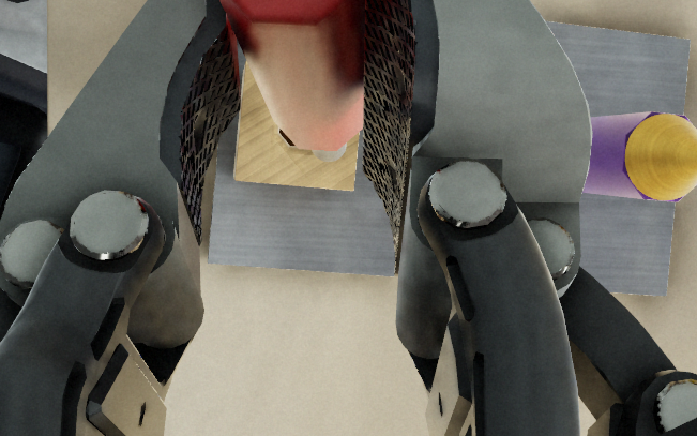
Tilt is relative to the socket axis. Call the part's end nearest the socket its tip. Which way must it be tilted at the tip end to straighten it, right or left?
left
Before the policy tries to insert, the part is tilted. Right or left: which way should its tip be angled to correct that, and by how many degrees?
Left, 8 degrees
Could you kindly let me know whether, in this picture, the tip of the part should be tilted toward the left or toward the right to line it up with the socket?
The tip should be tilted toward the left.
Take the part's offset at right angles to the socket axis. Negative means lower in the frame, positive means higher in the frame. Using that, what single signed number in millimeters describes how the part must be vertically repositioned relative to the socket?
+4.7 mm
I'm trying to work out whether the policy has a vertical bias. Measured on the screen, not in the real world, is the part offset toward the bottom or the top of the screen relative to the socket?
Bottom
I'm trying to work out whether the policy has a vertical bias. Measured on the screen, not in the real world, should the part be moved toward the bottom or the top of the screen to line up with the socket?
Top
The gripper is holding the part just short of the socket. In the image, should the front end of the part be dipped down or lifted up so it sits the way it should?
up
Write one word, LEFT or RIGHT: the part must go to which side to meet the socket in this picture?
LEFT
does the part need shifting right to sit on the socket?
no
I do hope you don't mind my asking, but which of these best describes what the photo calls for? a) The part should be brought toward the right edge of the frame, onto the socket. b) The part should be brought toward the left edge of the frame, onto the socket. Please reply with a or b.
b
